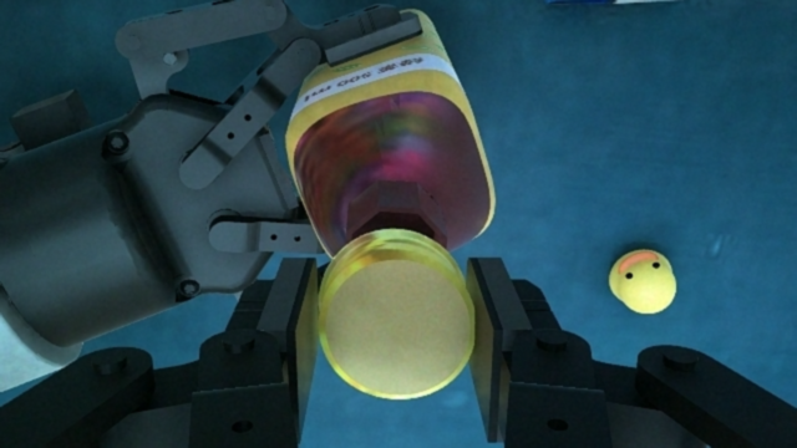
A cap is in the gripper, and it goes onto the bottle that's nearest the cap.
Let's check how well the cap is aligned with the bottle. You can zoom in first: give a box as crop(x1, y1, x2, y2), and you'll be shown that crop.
crop(210, 118, 540, 448)
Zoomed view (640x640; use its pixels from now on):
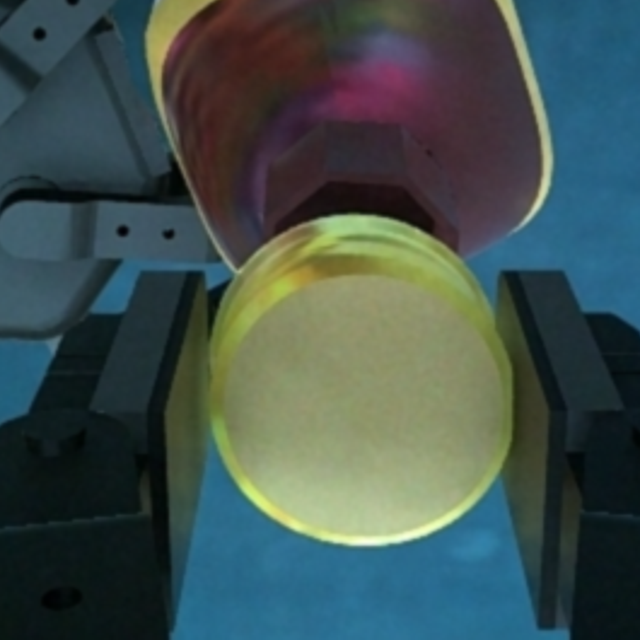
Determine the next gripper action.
Tilt the cap's rear end 15 deg to the far side, pivoting on its leading end. Shift the cap 1.0 mm right. Then push it straight on.
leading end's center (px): (354, 352)
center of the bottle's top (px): (358, 263)
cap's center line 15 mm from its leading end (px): (357, 387)
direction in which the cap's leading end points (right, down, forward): [-0.03, -0.15, 0.99]
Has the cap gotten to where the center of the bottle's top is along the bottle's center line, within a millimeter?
no
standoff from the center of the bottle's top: 24.8 mm
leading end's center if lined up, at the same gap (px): (363, 356)
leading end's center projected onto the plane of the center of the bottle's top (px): (350, 259)
